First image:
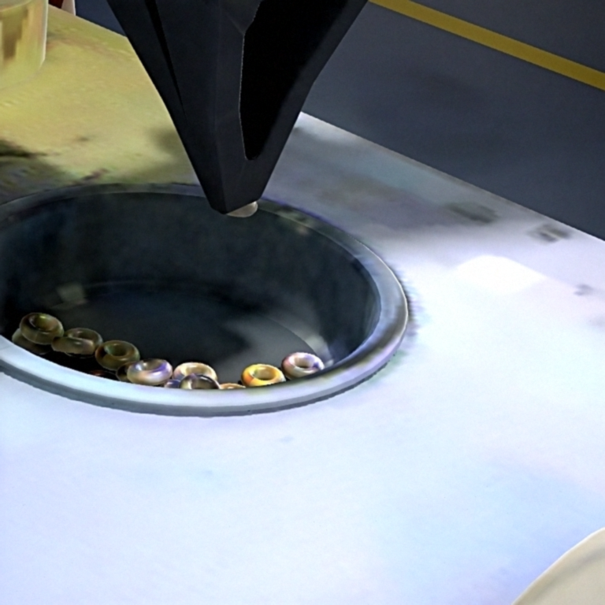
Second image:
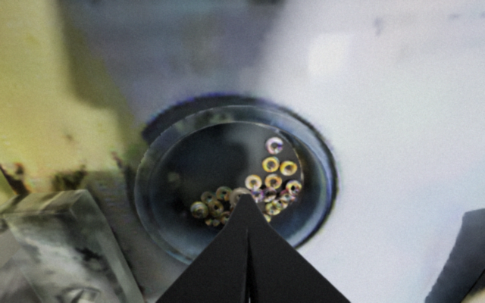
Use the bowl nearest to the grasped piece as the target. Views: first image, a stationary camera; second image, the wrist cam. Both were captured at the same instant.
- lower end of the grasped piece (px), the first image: (233, 209)
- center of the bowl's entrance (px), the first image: (173, 281)
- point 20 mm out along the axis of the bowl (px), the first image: (180, 208)
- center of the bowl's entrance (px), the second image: (239, 206)
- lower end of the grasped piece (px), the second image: (240, 196)
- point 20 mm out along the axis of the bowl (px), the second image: (240, 232)
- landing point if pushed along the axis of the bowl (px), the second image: (240, 179)
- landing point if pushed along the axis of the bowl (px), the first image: (228, 263)
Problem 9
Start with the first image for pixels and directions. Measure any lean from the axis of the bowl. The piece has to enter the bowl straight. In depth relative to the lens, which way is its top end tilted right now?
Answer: Away from the lens
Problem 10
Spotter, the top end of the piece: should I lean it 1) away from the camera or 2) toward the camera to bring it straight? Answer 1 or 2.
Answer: 2
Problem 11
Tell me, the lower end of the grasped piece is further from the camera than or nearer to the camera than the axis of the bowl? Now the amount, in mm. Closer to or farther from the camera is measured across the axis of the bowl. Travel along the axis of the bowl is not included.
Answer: further, 12.9 mm
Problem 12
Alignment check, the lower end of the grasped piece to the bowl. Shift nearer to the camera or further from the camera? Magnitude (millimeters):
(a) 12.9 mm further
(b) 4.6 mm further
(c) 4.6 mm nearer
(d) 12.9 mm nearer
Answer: d
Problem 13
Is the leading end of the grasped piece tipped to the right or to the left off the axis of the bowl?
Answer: left
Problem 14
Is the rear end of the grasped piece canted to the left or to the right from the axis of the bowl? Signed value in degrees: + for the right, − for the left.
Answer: +5
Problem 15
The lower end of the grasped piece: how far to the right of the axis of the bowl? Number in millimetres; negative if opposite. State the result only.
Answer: +13.1
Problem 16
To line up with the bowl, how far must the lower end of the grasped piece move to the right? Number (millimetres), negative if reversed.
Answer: -13.1
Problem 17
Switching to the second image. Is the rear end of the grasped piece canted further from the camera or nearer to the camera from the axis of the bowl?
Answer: nearer
